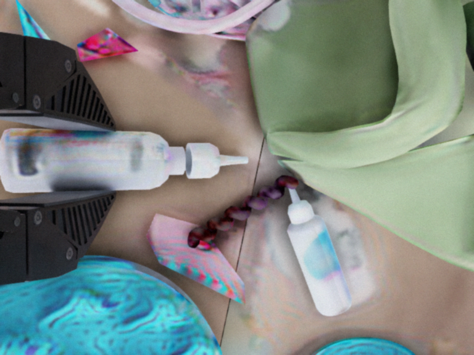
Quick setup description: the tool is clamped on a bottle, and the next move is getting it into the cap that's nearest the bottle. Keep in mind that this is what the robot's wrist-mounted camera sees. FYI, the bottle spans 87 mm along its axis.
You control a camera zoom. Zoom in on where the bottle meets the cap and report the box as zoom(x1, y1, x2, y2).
zoom(40, 100, 210, 270)
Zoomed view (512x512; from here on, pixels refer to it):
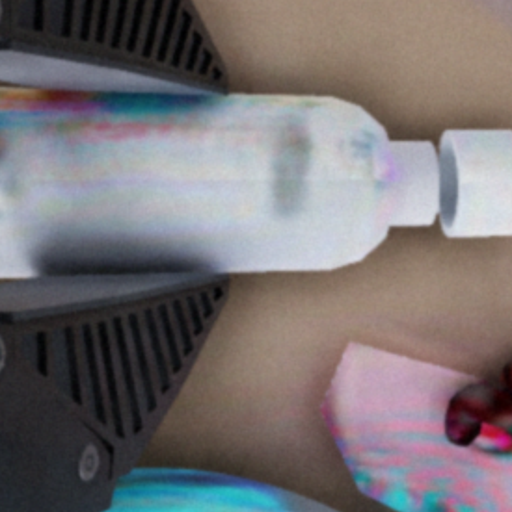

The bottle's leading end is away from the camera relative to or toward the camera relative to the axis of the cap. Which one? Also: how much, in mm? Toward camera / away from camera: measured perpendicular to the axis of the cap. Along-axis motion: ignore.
2 mm away

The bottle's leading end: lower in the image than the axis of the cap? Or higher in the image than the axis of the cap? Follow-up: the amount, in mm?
0 mm

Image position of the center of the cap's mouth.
[447, 183]

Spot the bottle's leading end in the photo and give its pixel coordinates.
[428, 183]

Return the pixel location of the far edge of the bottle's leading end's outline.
[418, 183]

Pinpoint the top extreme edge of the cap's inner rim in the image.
[446, 137]

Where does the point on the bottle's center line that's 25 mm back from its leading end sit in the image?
[290, 183]

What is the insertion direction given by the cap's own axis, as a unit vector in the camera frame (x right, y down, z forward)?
[0.94, -0.03, 0.34]

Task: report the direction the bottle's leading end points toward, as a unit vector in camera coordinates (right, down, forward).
[0.93, -0.02, 0.37]

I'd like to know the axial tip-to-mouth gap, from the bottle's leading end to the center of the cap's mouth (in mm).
3

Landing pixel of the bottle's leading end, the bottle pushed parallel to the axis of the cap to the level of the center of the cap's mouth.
[445, 183]
